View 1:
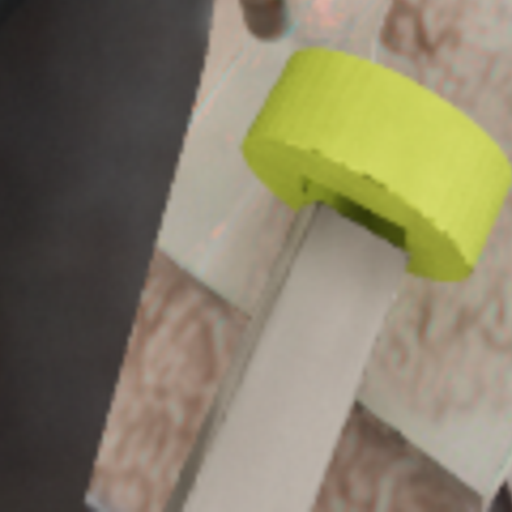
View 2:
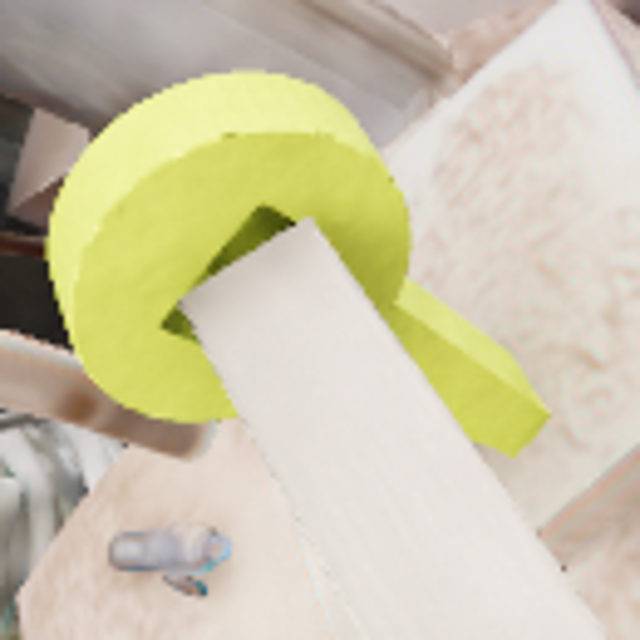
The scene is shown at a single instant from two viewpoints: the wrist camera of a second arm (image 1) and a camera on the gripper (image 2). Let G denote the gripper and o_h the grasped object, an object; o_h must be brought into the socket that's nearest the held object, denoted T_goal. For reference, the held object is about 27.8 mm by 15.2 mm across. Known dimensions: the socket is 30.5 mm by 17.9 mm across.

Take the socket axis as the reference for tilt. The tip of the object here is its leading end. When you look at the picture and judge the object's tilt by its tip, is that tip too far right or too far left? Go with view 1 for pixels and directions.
The tip is too far left.
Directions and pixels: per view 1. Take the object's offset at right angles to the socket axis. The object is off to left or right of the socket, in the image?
Right
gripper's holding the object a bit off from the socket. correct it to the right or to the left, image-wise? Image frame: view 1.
to the left
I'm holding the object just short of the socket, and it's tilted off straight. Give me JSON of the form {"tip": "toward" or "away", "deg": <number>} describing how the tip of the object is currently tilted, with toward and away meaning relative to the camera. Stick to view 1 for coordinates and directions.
{"tip": "away", "deg": 2}
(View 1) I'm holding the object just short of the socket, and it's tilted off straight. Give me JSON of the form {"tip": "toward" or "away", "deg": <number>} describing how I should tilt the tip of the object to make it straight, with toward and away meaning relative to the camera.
{"tip": "toward", "deg": 2}
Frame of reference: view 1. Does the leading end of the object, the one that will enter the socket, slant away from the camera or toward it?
away
